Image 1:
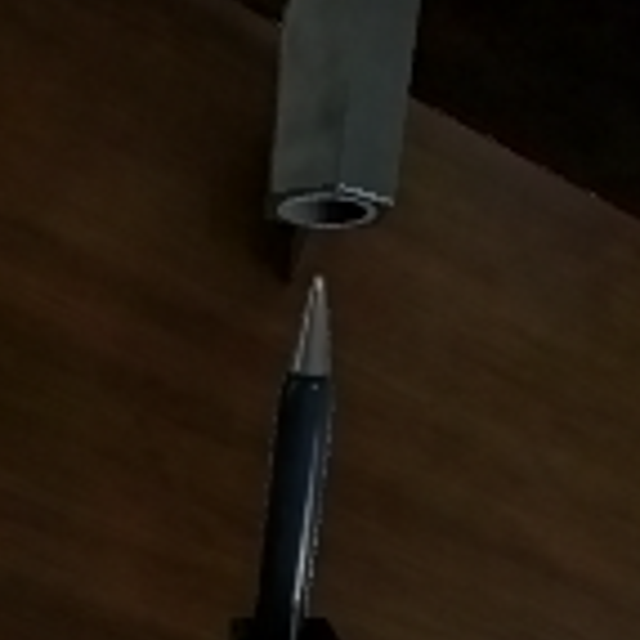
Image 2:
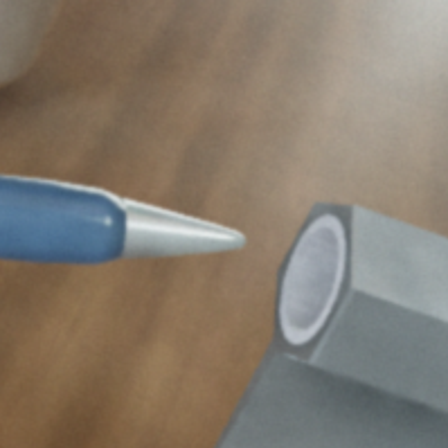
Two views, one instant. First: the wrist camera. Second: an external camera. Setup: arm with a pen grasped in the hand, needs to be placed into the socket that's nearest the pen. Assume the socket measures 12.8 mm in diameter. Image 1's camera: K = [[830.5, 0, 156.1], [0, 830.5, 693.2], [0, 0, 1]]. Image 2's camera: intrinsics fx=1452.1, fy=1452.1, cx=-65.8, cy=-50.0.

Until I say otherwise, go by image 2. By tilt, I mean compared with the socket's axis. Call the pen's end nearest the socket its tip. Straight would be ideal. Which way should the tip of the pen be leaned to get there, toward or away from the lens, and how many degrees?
Away from the lens, 5°
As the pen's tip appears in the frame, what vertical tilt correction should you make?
Tip tilted down
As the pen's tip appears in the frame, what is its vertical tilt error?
Tip tilted up
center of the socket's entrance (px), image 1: (326, 211)
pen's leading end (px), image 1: (319, 272)
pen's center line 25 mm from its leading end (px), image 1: (301, 431)
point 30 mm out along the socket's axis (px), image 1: (304, 408)
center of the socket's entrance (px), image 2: (311, 278)
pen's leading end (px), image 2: (245, 241)
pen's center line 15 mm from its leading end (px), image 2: (120, 228)
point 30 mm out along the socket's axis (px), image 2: (79, 196)
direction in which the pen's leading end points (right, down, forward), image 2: [0.99, 0.11, 0.04]
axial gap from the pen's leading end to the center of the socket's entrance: 9 mm
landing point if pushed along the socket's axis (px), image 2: (317, 266)
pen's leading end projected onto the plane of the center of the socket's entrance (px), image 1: (326, 208)
